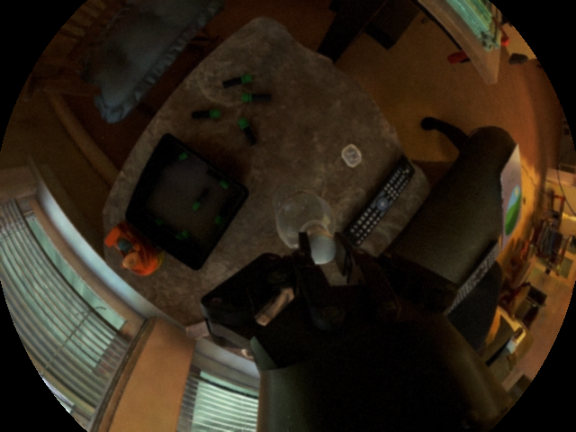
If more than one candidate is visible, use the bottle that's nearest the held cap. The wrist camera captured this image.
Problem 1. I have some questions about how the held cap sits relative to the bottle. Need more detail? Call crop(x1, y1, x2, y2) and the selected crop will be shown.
crop(270, 200, 370, 300)
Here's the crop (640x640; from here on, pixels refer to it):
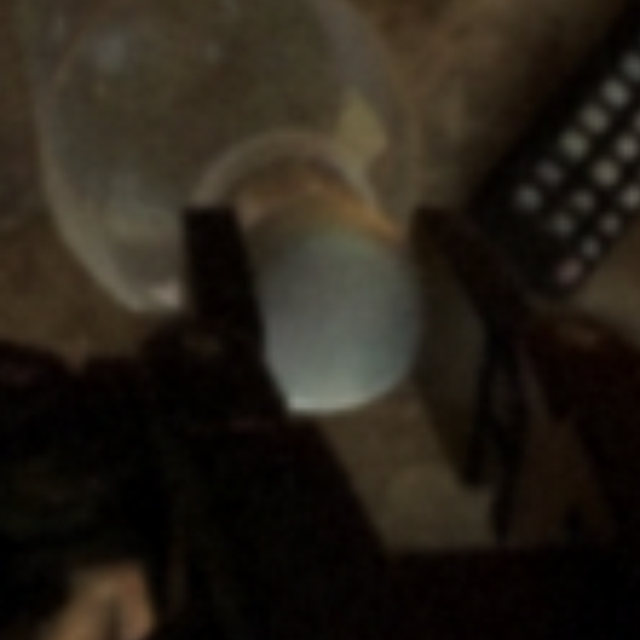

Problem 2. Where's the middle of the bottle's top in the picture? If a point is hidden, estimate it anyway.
[308, 260]

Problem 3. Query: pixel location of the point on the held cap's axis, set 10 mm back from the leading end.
[330, 320]

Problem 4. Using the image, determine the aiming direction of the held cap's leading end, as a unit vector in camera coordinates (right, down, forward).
[-0.01, -0.22, 0.98]

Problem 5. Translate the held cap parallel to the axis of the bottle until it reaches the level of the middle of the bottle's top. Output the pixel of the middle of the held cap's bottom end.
[312, 283]

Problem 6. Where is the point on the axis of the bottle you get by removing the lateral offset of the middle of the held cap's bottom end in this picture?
[313, 268]

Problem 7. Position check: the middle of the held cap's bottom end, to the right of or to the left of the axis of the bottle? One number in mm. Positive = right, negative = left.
1

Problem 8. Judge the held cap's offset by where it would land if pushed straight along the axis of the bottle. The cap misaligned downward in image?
Yes

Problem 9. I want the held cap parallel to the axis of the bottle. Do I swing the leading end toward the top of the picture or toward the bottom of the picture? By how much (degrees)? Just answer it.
2 deg up
